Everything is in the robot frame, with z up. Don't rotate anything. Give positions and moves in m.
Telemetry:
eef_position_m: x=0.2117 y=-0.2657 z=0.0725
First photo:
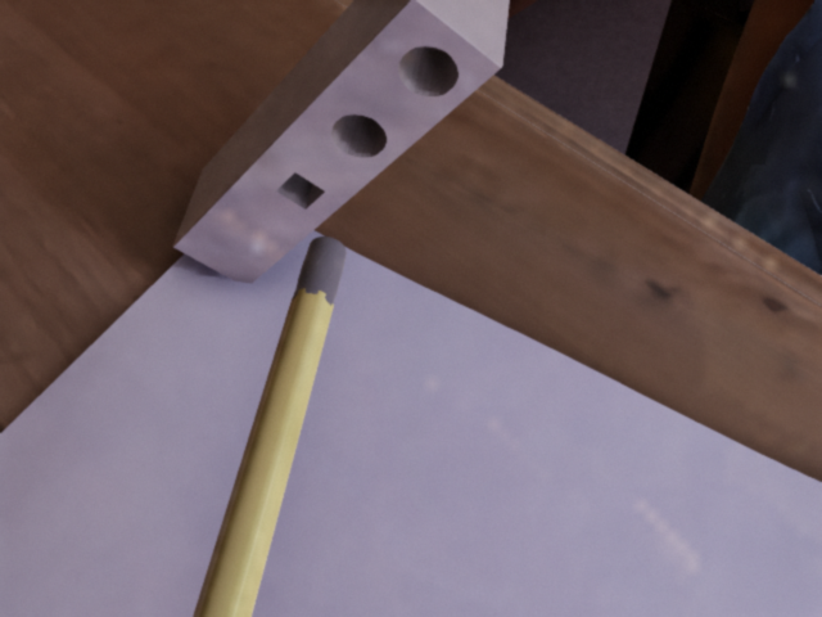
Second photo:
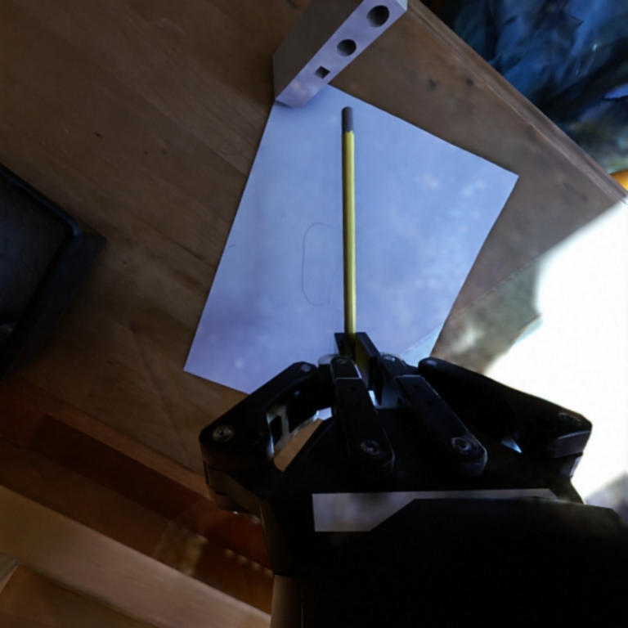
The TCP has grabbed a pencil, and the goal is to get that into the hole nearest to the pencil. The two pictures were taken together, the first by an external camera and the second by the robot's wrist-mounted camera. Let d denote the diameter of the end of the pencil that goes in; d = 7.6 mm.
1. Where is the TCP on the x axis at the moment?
0.2117 m
